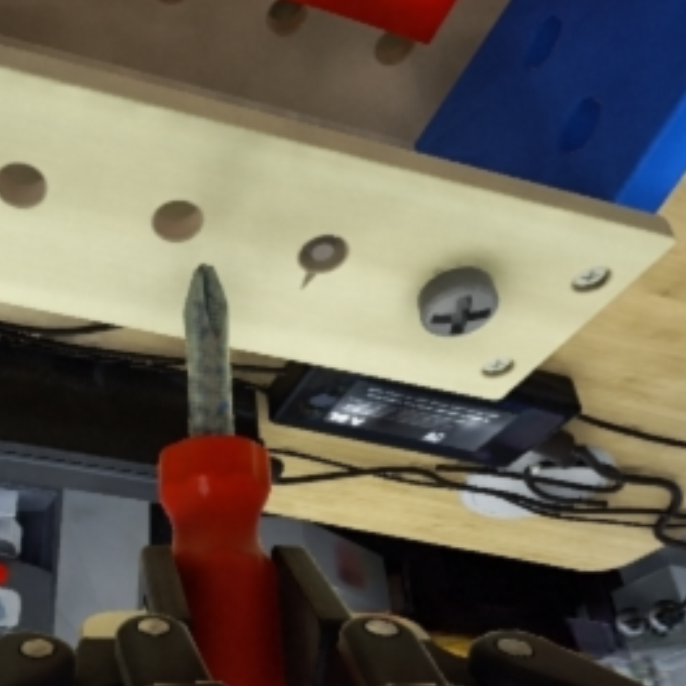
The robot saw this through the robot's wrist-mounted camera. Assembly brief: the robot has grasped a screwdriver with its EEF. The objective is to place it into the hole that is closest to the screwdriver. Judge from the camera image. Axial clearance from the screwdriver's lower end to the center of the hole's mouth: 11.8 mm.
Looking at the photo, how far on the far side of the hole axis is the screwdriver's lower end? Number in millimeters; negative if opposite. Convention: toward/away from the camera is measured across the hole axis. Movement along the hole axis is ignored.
5.0
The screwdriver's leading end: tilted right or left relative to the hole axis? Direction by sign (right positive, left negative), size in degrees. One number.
0
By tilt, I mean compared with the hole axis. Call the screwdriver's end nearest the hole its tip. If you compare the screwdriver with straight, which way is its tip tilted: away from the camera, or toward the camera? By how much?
Toward the camera, 9 degrees
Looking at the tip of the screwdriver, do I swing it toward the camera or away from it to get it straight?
Away
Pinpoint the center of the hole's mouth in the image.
(177, 222)
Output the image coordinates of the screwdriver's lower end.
(204, 268)
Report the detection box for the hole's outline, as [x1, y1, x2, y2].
[153, 202, 201, 240]
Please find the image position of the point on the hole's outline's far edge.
(178, 240)
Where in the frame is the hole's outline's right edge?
(201, 220)
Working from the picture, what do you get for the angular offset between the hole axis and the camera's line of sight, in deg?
40
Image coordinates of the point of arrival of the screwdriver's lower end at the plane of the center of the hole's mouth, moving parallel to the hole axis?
(202, 235)
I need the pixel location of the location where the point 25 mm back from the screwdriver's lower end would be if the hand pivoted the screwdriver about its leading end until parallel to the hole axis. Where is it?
(207, 344)
